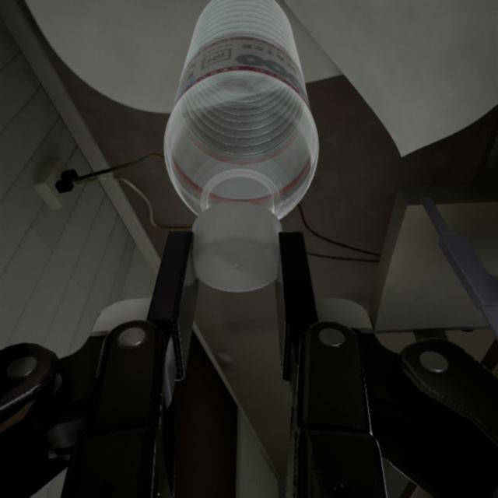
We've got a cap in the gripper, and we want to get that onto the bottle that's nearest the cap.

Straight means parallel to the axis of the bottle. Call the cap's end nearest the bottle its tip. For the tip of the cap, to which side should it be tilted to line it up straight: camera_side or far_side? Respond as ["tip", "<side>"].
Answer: ["tip", "far_side"]
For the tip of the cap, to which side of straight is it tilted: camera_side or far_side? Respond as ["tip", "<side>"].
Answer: ["tip", "camera_side"]
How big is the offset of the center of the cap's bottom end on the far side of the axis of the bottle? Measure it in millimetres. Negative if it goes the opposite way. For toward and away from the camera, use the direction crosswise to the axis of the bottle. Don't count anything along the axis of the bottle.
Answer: -7.1
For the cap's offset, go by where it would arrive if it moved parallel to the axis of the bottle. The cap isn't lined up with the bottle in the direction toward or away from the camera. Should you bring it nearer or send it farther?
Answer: Farther
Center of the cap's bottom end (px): x=237, y=233
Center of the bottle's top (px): x=240, y=204
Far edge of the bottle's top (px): x=239, y=235
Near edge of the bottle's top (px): x=241, y=170
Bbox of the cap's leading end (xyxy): [192, 201, 282, 261]
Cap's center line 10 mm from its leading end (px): x=237, y=259
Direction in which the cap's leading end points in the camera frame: [-0.01, -0.77, 0.64]
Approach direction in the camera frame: [0.00, -0.69, 0.72]
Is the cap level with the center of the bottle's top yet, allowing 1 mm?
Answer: No
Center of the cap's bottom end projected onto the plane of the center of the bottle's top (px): x=238, y=188
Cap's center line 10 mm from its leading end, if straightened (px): x=236, y=257
